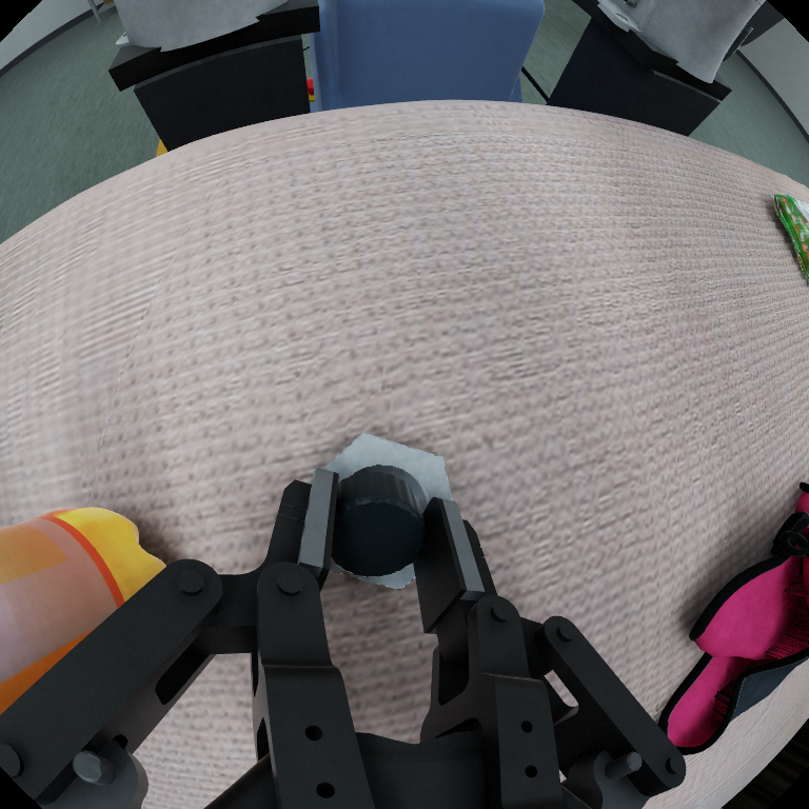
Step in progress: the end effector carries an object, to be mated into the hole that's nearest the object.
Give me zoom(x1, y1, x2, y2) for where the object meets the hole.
zoom(220, 390, 470, 640)
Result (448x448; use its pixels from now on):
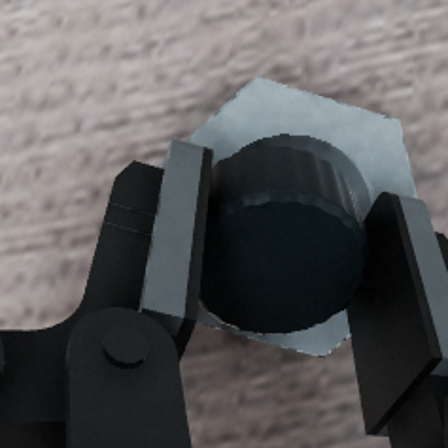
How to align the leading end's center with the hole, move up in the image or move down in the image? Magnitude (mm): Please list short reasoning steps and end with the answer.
Leading end at (271, 221), hole at (290, 222)
Gap along the axis ≈ 8.0 mm
Pushed straight in, it lands at (271, 214)
Its miss has a component of 7.9 px up in the image
Scale that way ≈ 5.04 px/mm
Offset = 7.9 / 5.04 = 1.6 mm
Answer: 1.6 mm down
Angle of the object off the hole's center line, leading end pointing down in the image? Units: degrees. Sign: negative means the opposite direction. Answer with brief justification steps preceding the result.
Leading end at (271, 221)
10 mm back along its center line: (275, 254)
If it were straight, that would be at (272, 230)
The difference has a component of 24.4 px down in the image
At about 5.76 px/mm, that's 24.4 / 5.76 = 4.2 mm
Its tail end leans asin(4.2 / 10) = 25° that way, so its leading end points up in the image
Answer: -25
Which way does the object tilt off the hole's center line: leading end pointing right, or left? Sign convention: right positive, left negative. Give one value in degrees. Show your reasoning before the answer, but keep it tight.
Leading end at (271, 221)
10 mm back along its center line: (275, 254)
If it were straight, that would be at (272, 230)
The difference has a component of 3.4 px right
At about 5.99 px/mm, that's 3.4 / 5.99 = 0.6 mm
Its tail end leans asin(0.6 / 10) = 3° that way, so its leading end points left
Answer: -3
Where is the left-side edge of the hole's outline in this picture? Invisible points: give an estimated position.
(200, 221)
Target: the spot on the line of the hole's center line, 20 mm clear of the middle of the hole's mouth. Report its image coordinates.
(294, 242)
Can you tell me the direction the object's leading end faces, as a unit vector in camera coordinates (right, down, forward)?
[-0.14, -0.30, 0.94]
